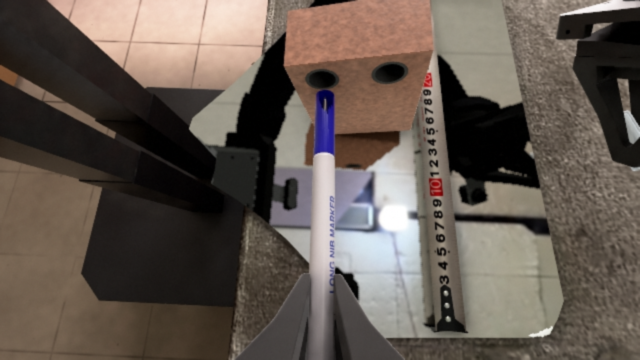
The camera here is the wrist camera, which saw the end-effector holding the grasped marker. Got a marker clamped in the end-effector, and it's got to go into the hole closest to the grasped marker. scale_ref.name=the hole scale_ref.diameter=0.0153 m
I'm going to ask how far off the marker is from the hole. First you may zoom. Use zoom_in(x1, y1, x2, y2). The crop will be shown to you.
zoom_in(260, 40, 400, 180)
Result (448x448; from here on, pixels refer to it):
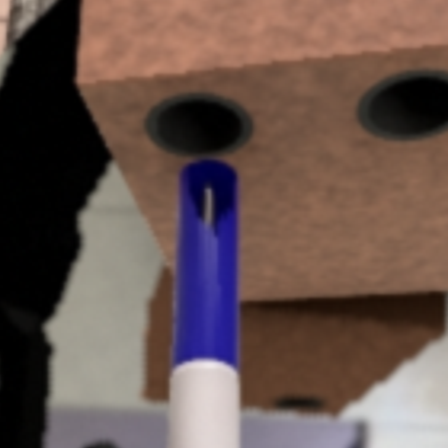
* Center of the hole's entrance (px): [199, 127]
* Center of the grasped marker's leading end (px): [208, 179]
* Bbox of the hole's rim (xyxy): [155, 99, 243, 153]
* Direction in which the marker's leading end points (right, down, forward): [0.02, -0.91, 0.42]
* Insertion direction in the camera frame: [0.03, -0.97, 0.24]
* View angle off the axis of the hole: 55 deg
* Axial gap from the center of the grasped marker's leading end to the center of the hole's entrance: 11 mm
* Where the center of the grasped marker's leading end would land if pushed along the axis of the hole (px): [210, 120]
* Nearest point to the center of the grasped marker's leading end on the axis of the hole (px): [197, 185]
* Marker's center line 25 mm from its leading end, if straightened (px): [204, 316]
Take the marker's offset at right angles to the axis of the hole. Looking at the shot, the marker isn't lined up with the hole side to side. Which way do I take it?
Left
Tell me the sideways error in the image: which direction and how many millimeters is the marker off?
Right, 2 mm
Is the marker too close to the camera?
Yes.
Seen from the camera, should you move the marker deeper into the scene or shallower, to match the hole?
Deeper
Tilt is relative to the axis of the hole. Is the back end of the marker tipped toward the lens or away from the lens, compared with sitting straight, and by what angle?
Toward the lens, 11°
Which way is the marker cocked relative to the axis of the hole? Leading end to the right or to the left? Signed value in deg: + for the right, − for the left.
-1
